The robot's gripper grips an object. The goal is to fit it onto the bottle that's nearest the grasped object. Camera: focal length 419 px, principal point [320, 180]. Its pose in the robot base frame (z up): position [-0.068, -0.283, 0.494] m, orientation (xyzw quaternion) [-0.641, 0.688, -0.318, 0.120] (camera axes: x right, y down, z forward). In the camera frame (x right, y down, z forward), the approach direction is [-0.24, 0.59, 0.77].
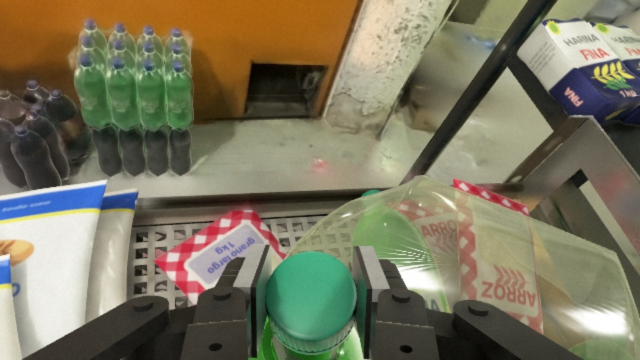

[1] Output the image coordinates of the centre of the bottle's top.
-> [312, 330]
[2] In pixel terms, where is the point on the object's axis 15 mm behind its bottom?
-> [311, 293]
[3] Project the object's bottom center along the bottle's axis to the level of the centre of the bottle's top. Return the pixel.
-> [307, 316]
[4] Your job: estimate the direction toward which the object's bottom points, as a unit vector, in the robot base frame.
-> [0.01, -0.25, -0.97]
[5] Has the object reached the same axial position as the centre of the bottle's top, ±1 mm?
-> no
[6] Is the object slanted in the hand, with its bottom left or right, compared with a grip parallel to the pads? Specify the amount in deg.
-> right, 2°
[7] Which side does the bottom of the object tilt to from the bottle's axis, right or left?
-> right
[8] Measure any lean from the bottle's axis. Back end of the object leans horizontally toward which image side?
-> Left
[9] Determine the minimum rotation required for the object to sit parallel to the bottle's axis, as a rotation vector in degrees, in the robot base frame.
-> [15, 0, 0]
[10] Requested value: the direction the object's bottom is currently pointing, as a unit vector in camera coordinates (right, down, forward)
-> [0.01, 0.57, 0.82]
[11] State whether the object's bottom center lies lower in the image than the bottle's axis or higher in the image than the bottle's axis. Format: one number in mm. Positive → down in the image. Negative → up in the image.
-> -5.2
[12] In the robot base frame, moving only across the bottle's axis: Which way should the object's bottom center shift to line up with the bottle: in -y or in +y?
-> -y
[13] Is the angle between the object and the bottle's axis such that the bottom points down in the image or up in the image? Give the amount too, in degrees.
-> up, 3°
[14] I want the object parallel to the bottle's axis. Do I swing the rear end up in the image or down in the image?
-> up
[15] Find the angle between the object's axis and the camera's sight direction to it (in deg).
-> 18°
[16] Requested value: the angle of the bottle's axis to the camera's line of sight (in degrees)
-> 22°
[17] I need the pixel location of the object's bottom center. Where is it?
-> [312, 308]
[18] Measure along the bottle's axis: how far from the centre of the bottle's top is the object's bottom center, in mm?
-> 8.1 mm
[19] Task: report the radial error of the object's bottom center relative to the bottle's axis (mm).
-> 5.7 mm
